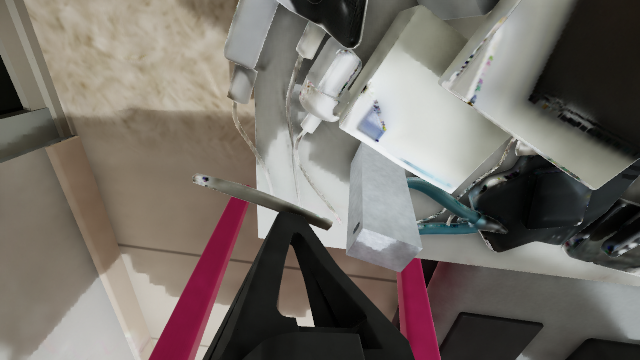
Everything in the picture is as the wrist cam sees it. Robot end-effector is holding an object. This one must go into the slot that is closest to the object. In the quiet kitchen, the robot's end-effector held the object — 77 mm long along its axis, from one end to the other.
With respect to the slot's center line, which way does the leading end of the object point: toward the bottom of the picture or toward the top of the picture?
Down

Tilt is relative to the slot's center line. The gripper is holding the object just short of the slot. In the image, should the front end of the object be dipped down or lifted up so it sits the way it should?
up

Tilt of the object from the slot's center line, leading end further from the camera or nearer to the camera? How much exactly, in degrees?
4° further

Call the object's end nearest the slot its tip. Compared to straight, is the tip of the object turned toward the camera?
No
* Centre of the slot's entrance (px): (356, 228)
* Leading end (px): (331, 226)
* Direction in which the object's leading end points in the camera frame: [0.92, 0.36, 0.17]
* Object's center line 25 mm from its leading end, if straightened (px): (288, 212)
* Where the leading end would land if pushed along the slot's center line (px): (355, 234)
